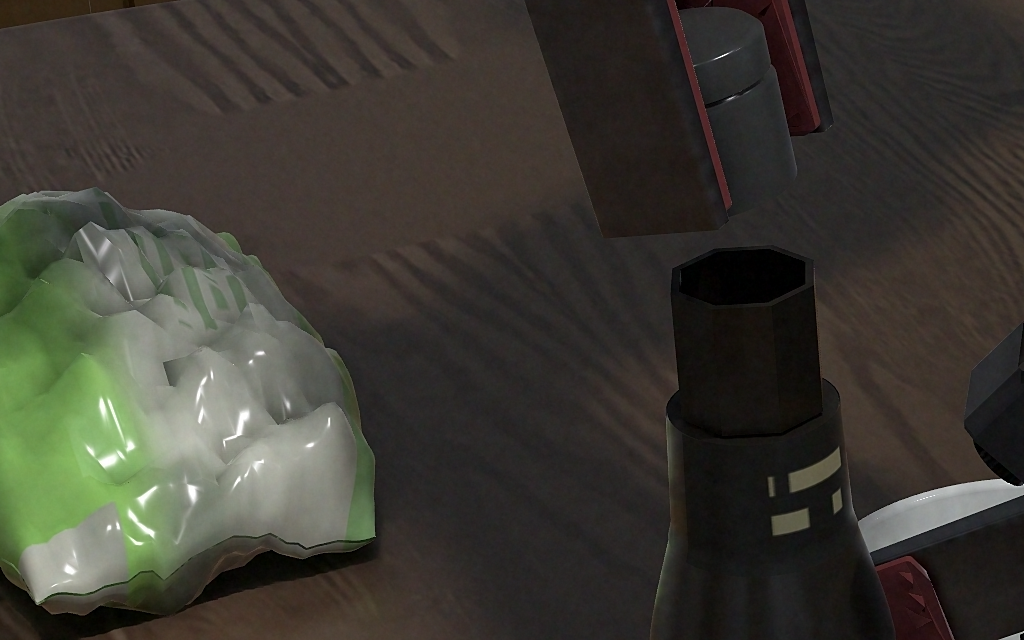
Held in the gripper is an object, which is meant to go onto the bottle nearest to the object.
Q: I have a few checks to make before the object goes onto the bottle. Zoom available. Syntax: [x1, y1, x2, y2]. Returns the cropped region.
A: [520, 80, 930, 490]
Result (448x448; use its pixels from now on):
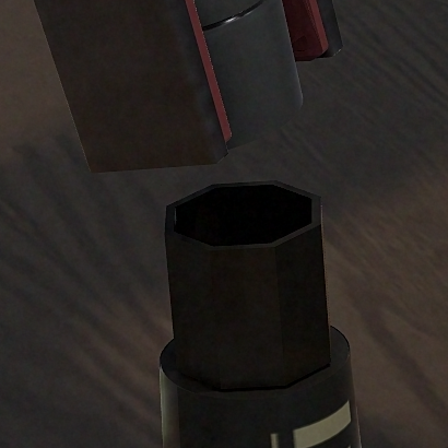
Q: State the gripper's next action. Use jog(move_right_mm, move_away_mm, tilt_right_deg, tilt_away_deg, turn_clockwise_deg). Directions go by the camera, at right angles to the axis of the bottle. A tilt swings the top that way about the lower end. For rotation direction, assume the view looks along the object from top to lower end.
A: jog(4.9, 3.5, 7, -3, 0)
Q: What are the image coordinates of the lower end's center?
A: (202, 119)
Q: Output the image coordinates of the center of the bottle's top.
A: (242, 214)
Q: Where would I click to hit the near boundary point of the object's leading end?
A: (204, 155)
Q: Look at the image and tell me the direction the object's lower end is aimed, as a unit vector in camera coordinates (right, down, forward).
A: [0.22, 0.90, 0.36]
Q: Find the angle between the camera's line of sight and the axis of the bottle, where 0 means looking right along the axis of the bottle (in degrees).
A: 65 degrees
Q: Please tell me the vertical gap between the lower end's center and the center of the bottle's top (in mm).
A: 18.2 mm
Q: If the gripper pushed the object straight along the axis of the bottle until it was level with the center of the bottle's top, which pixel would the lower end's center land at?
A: (211, 227)
